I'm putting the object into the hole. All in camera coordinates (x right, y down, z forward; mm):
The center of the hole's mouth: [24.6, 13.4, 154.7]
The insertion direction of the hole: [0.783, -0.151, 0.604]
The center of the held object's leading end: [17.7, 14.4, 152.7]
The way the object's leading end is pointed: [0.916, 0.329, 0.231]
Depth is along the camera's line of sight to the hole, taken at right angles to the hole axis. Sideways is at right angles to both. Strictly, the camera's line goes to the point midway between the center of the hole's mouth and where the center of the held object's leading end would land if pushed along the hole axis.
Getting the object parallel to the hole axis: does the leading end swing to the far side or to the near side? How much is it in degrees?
Far side, 17°
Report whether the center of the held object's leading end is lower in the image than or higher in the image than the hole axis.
Higher
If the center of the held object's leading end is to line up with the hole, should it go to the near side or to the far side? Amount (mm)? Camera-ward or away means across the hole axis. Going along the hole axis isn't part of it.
Near side, 3 mm
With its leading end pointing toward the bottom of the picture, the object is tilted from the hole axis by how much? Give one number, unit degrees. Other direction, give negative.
33
